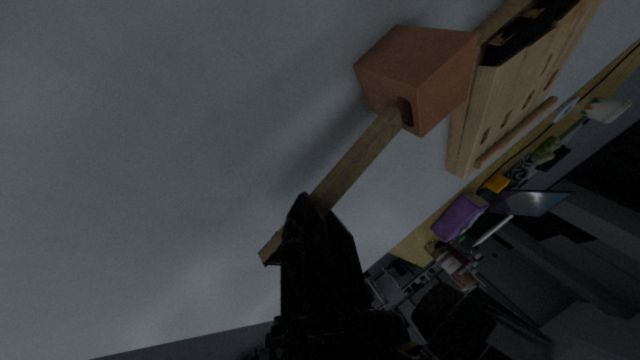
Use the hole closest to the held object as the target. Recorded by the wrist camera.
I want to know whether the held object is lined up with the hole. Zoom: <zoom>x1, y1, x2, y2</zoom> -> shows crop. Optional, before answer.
<zoom>290, 70, 430, 210</zoom>
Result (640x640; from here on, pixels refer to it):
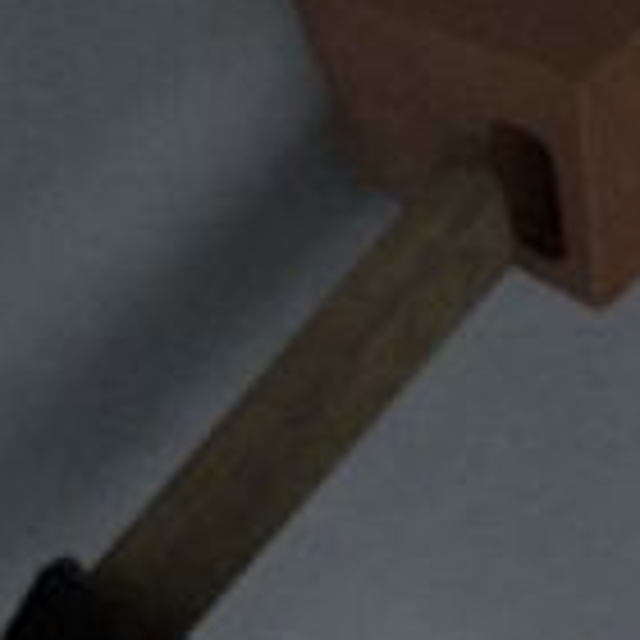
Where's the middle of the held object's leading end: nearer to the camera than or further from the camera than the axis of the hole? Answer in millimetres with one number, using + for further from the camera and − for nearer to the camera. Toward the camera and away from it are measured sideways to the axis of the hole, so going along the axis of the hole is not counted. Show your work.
Leading end at x=484, y=211, hole at x=528, y=195
Gap along the axis ≈ 1.2 mm
Pushed straight in, it lands at x=490, y=205
Its miss has a component of 34.5 px further from the camera
Scale that way ≈ 3.21 px/mm
Offset = 34.5 / 3.21 = 10.7 mm
=> 10.7
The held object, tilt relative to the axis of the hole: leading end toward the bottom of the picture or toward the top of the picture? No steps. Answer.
up
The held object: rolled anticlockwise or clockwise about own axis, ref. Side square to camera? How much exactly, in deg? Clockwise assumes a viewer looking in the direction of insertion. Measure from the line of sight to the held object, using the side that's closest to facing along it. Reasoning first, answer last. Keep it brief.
Across its leading end, its midline runs from x=457, y=200 to x=513, y=222
Square to the camera, that would run from x=458, y=190 to x=510, y=231
So it's rolled about 32° anticlockwise
=> anticlockwise, 32°
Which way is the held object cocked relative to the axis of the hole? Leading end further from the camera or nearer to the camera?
further
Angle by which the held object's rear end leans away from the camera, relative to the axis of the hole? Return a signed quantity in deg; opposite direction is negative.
-2
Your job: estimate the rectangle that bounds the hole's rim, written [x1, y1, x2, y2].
[488, 121, 565, 261]
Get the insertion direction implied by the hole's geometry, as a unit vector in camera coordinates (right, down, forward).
[0.74, -0.67, -0.06]
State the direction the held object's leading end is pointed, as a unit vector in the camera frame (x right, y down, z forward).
[0.66, -0.75, -0.02]
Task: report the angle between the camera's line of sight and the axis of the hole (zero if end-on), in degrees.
64°
